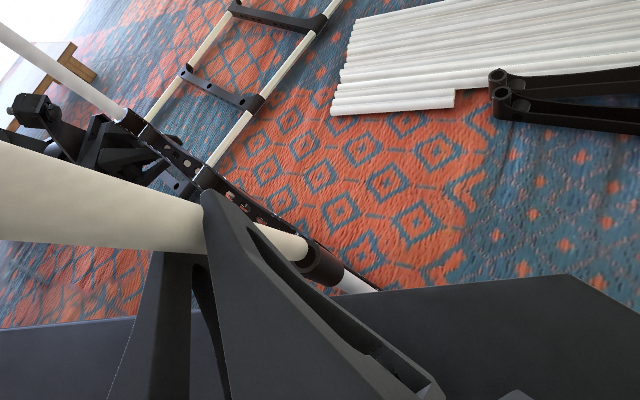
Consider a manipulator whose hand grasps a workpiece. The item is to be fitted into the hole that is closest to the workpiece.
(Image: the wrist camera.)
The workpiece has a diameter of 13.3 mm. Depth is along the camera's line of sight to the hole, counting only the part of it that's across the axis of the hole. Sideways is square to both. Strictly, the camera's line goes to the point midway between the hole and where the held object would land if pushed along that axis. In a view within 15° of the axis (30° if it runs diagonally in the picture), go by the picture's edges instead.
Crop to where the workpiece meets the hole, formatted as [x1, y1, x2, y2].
[240, 210, 340, 310]
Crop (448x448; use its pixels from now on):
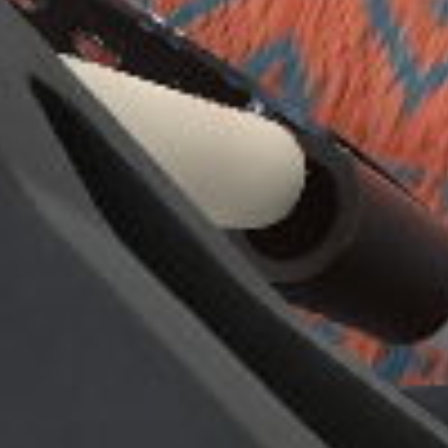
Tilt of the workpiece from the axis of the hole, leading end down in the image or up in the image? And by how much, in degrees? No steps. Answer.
6° up
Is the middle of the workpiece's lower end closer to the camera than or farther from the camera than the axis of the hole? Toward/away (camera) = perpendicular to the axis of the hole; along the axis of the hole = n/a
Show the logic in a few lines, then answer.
Leading end at [252, 172], hole at [290, 208]
Gap along the axis ≈ 4.8 mm
Pushed straight in, it lands at [271, 184]
Its miss has a component of 28.6 px farther from the camera
Scale that way ≈ 6.72 px/mm
Offset = 28.6 / 6.72 = 4.3 mm
Final answer: Farther
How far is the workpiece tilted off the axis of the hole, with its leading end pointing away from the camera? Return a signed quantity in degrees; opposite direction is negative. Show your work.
If it were straight, the workpiece would be seen about 35° from end-on
It's seen about 17° from end-on
Its tail end leans 35 - 17 = 18° closer to the camera, so its leading end points farther from the camera
Final answer: 18
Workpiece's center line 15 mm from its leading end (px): [214, 165]
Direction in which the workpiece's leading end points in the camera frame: [0.22, 0.19, 0.96]
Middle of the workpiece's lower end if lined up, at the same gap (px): [271, 197]
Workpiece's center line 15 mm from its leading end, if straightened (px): [188, 133]
